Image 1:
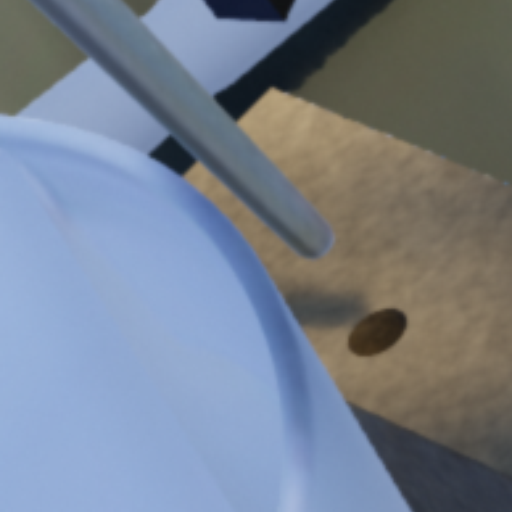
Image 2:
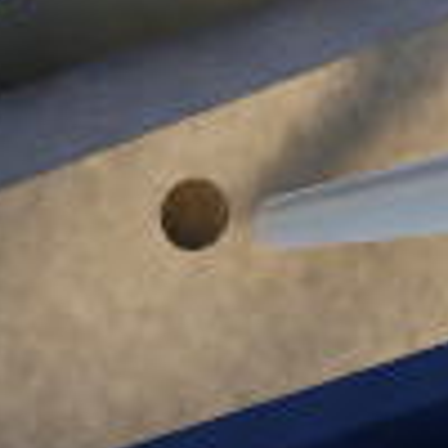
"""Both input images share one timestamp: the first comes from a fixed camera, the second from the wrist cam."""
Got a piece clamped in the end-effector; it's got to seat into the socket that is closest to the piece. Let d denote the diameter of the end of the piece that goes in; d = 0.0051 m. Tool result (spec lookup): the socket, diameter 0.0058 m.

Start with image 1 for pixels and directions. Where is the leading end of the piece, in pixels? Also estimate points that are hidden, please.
(323, 249)

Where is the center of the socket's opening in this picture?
(377, 332)

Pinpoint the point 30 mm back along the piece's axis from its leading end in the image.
(126, 49)

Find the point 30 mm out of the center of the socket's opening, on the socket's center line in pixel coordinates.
(226, 96)

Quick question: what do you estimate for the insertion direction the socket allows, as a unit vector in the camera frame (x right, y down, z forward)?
[0.47, 0.71, 0.53]

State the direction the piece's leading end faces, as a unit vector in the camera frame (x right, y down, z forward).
[0.59, 0.59, 0.54]

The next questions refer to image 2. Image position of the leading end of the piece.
(270, 224)

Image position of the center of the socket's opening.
(194, 214)

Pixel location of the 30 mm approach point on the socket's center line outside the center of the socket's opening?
(369, 254)

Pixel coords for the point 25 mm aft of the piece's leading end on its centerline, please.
(418, 199)

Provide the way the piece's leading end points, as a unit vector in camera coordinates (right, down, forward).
[-0.58, 0.13, 0.80]

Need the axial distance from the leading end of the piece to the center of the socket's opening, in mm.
9.3 mm

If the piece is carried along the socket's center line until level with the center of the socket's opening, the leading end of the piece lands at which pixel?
(221, 213)

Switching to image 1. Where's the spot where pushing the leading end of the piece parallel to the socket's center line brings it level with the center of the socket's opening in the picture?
(369, 320)

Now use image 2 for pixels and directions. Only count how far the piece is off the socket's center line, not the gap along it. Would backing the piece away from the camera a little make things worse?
Yes

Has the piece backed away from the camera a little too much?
Yes

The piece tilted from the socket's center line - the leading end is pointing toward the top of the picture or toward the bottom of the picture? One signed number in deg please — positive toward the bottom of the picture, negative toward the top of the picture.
9

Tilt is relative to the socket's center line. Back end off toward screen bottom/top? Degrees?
Toward screen top, 9°

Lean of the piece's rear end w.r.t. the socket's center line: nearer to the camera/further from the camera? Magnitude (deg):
nearer, 4°
